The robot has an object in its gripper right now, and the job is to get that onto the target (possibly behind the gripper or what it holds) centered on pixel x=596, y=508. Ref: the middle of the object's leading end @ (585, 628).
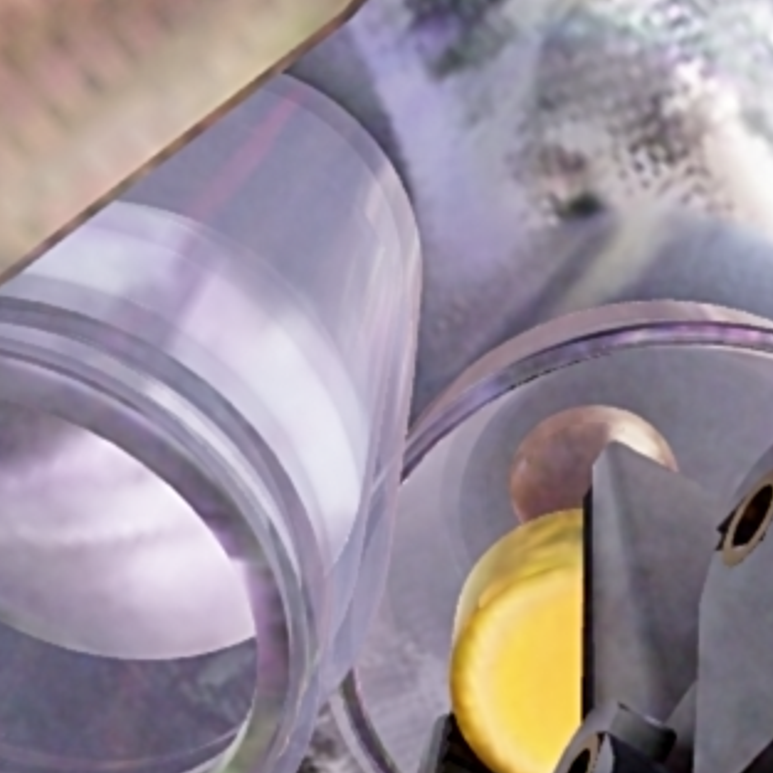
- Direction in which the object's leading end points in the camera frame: [-0.08, -0.44, 0.90]
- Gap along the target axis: 32 mm
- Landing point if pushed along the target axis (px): (576, 510)
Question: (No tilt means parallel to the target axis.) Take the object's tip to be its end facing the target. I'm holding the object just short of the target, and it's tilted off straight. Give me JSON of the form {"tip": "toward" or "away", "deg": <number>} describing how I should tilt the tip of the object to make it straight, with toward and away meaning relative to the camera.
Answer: {"tip": "toward", "deg": 3}
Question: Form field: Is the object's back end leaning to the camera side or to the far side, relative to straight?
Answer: The back end leans 3° to the camera side.
